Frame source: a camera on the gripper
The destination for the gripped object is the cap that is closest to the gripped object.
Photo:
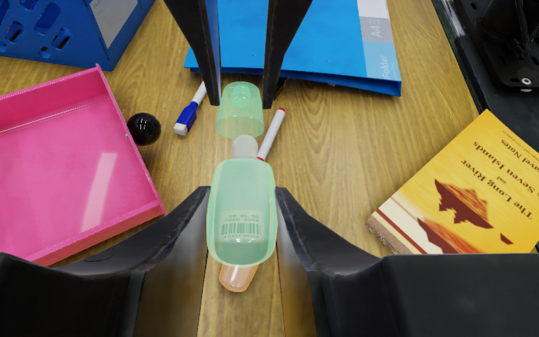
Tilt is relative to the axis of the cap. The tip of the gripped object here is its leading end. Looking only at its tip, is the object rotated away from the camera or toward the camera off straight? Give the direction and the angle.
Away from the camera, 10°

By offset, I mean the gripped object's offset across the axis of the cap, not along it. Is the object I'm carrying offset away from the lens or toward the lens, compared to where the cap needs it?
It's offset away from the lens.

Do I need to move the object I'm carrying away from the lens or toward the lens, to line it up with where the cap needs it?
I need to move it toward the lens.

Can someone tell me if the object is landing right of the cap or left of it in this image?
It's landing right of it.

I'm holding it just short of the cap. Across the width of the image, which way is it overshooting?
To the right.

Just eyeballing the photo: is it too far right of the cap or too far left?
It's too far right.
